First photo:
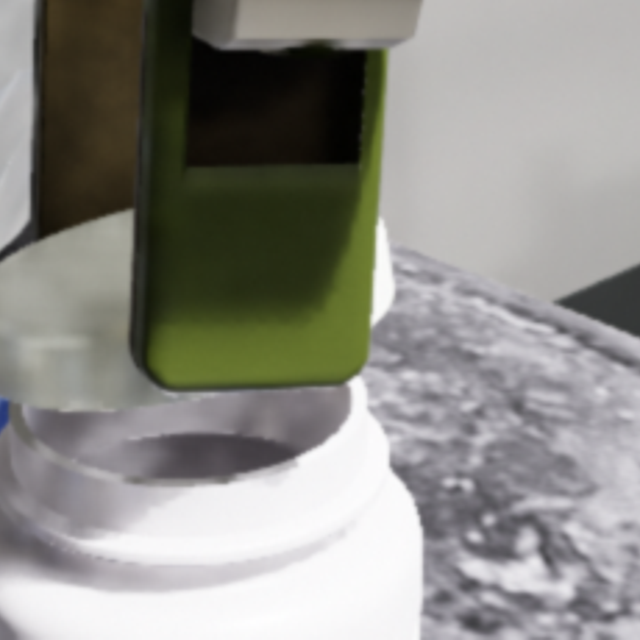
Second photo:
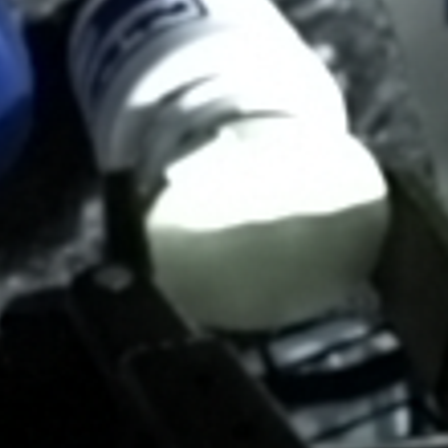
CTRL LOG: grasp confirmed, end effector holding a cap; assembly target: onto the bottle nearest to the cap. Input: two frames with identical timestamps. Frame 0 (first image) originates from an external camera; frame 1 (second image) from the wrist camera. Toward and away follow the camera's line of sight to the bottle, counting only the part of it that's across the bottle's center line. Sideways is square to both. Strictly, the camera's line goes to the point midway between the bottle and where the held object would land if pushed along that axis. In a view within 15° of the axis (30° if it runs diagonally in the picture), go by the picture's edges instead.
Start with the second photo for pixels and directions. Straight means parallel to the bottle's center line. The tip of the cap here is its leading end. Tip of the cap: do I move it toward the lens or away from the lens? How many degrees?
Away from the lens, 3°
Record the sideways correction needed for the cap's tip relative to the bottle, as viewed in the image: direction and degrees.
Left, 11°
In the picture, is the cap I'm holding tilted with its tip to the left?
No
